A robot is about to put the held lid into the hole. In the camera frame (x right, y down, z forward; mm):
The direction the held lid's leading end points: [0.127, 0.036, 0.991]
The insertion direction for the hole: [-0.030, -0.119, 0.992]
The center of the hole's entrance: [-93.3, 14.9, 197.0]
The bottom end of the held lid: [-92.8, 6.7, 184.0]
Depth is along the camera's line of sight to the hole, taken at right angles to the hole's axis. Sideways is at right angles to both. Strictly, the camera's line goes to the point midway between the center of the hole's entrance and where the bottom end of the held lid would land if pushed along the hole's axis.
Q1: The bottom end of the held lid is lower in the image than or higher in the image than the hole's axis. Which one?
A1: Higher
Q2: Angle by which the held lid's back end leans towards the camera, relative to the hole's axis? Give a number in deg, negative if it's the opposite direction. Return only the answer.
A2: -5
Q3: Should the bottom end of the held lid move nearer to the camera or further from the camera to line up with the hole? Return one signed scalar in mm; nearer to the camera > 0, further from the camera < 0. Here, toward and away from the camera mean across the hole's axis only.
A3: -3.6
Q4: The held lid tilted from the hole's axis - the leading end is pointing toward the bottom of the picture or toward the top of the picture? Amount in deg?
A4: 11 degrees down
